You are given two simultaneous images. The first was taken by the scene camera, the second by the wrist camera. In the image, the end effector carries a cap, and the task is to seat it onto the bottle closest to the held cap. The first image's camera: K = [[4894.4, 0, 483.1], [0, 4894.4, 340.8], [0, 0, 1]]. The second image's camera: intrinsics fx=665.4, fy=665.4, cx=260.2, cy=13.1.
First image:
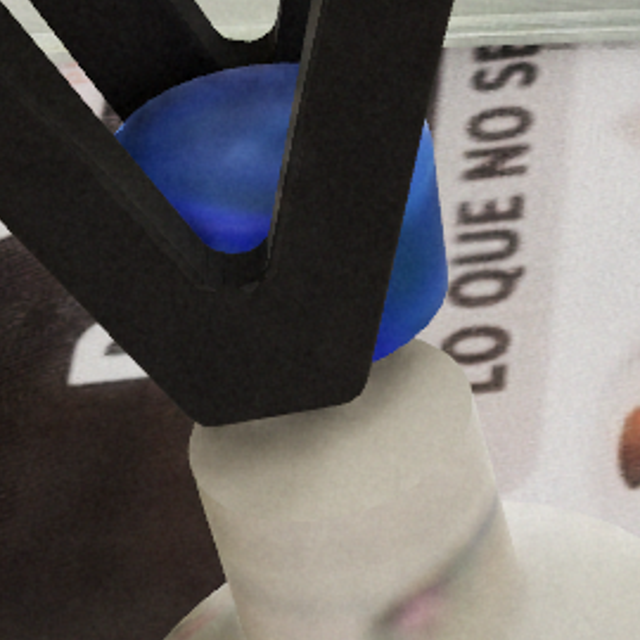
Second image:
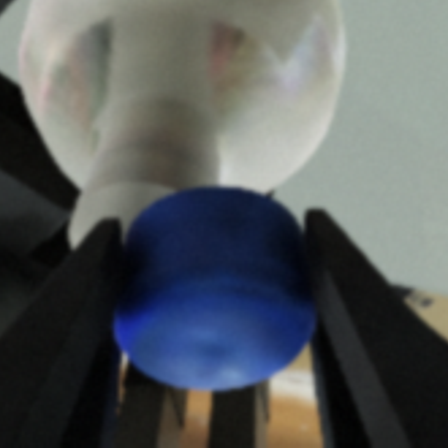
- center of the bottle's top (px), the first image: (330, 424)
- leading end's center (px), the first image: (282, 293)
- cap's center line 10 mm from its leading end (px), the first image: (267, 193)
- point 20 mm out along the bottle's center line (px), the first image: (274, 237)
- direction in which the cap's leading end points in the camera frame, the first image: [0.10, 0.83, 0.55]
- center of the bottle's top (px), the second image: (141, 239)
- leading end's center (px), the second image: (214, 249)
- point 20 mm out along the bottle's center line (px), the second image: (115, 346)
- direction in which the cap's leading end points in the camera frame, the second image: [-0.07, -0.53, 0.85]
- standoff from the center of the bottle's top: 4.8 mm
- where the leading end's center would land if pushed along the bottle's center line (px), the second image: (217, 227)
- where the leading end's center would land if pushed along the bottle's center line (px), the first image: (294, 337)
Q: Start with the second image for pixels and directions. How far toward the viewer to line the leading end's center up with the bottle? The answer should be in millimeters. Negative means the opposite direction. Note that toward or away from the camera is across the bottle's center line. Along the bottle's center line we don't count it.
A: -5.2
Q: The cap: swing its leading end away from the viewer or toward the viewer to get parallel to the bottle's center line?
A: away
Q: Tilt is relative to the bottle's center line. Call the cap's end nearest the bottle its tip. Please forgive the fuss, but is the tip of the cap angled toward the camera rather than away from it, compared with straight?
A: Yes
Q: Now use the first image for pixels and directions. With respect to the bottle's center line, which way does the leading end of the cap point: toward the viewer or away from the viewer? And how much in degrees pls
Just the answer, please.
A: 4.0° toward
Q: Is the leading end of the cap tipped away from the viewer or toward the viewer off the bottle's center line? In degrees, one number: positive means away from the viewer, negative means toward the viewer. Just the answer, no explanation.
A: -4.0
